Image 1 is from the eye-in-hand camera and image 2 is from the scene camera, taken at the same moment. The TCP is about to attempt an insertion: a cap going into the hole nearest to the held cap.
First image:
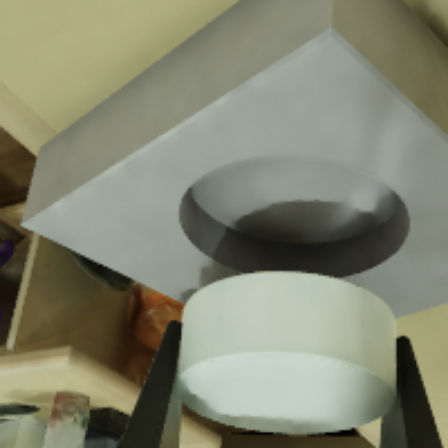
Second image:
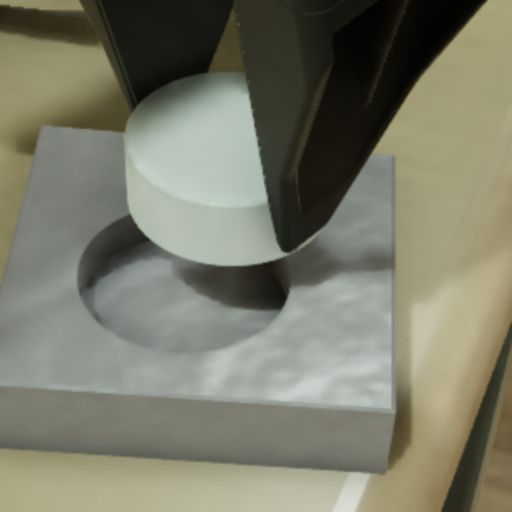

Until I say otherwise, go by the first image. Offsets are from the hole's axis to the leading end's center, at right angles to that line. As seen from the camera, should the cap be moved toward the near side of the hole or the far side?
near
